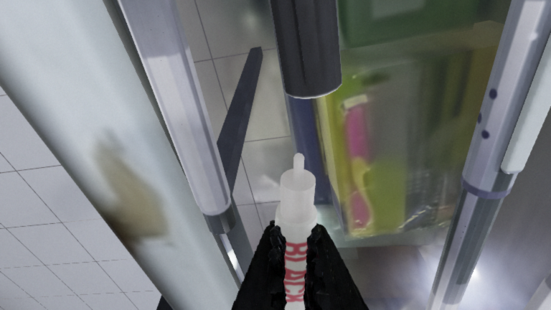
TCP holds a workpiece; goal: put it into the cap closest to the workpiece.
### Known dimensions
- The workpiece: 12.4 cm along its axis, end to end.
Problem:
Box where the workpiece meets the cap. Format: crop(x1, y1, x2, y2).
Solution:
crop(200, 40, 420, 260)
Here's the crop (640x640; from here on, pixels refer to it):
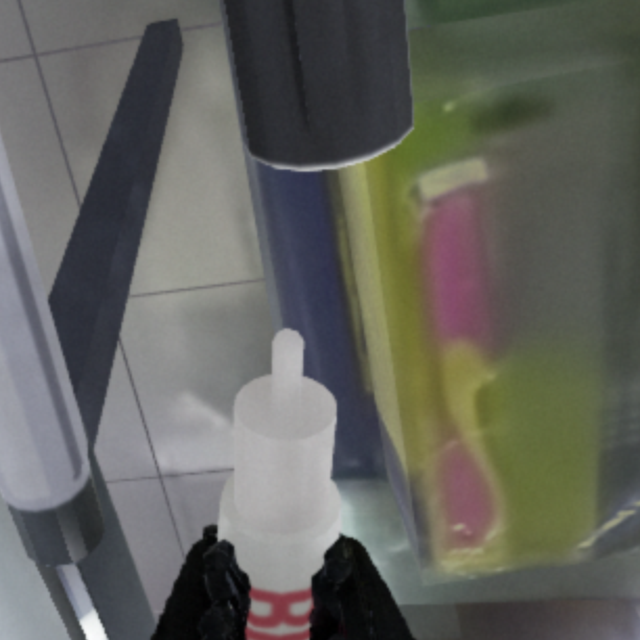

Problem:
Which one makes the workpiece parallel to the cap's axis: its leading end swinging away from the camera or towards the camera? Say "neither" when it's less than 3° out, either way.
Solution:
neither

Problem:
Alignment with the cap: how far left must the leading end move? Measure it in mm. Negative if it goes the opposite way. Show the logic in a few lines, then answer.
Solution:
Leading end at [288, 331], cap at [329, 134]
Gap along the axis ≈ 12.5 mm
Pushed straight in, it lands at [258, 163]
Its miss has a component of 74.4 px left
Scale that way ≈ 16.71 px/mm
Offset = 74.4 / 16.71 = 4.5 mm
Answer: -4.5

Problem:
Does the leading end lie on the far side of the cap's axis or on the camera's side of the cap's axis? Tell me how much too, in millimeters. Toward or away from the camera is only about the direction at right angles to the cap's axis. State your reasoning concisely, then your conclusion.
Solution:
Leading end at [288, 331], cap at [329, 134]
Gap along the axis ≈ 12.5 mm
Pushed straight in, it lands at [258, 163]
Its miss has a component of 16.4 px towards the camera
Scale that way ≈ 6.89 px/mm
Offset = 16.4 / 6.89 = 2.4 mm
Answer: 2.4 mm to the camera's side

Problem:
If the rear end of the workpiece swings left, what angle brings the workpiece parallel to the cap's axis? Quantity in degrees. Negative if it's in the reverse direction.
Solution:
-10

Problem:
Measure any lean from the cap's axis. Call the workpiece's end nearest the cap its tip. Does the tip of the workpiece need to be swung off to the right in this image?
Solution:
No.
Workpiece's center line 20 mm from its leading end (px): [280, 531]
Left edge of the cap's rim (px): [257, 147]
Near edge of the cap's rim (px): [336, 165]
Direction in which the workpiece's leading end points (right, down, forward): [-0.01, -0.81, -0.58]
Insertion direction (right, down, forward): [-0.19, -0.80, -0.58]
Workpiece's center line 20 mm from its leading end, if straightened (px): [324, 527]
